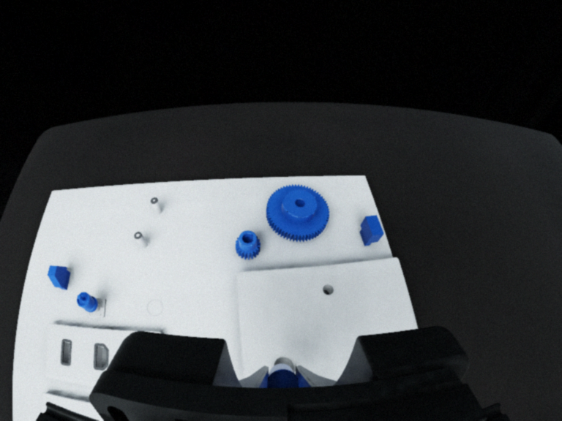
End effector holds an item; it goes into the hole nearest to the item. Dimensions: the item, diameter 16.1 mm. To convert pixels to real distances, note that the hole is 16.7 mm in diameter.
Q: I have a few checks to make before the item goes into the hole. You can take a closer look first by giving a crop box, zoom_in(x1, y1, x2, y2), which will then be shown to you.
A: zoom_in(230, 310, 330, 410)
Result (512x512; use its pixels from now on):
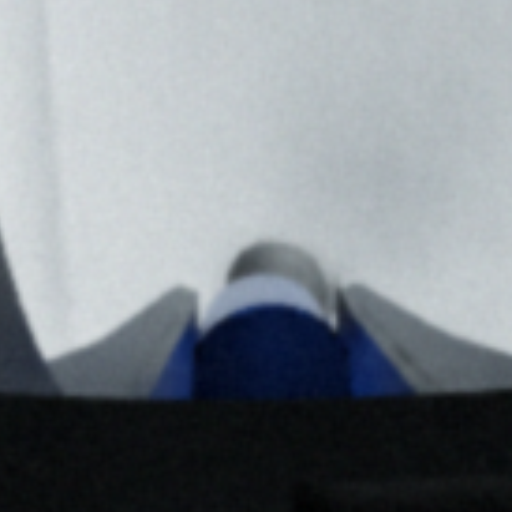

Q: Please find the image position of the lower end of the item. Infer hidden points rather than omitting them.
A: (263, 333)

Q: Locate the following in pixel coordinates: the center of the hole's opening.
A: (283, 288)

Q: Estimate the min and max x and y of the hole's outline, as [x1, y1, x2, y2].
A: [226, 234, 340, 343]

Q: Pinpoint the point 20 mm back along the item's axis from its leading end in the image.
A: (266, 350)

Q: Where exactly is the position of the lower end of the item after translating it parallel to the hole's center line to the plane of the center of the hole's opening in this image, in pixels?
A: (247, 336)

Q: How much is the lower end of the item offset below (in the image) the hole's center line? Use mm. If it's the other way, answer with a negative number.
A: 7.3

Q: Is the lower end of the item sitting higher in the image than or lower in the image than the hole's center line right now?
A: lower

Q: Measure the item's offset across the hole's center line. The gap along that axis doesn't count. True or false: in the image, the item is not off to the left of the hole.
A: False

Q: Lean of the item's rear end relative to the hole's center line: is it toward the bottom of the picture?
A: yes

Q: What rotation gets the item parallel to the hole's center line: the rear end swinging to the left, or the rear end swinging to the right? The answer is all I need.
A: right

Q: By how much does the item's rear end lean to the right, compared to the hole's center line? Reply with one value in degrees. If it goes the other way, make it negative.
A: -5
